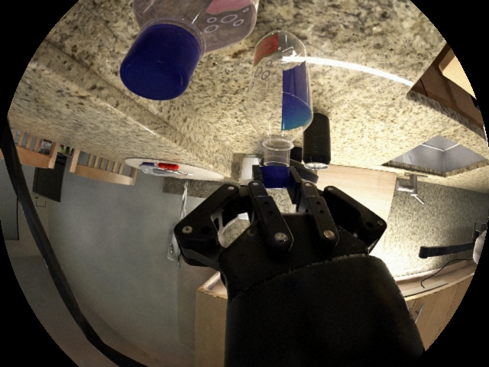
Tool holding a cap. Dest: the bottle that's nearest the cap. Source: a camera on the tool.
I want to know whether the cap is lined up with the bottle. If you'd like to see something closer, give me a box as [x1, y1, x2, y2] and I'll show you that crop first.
[230, 130, 330, 230]
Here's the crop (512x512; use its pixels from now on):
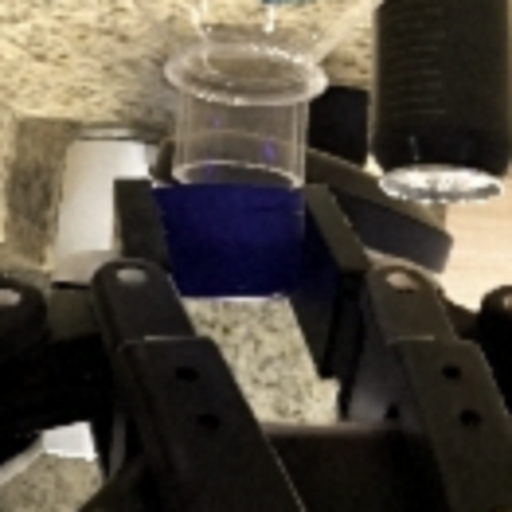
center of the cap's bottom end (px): (225, 191)
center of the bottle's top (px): (237, 179)
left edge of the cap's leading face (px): (146, 190)
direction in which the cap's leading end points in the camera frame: [0.03, -1.00, 0.00]
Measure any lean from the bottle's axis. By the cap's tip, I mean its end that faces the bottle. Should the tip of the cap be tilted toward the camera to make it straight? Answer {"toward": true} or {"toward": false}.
{"toward": false}
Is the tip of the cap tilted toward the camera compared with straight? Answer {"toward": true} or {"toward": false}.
{"toward": true}
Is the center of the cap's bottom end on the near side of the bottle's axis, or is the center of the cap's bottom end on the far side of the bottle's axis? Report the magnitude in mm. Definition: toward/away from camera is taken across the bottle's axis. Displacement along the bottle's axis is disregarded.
Can't tell exactly from this view: somewhere between 11 mm to the near side and 2 mm to the far side. I'd look again from closer, or from another side.
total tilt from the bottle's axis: 8 degrees
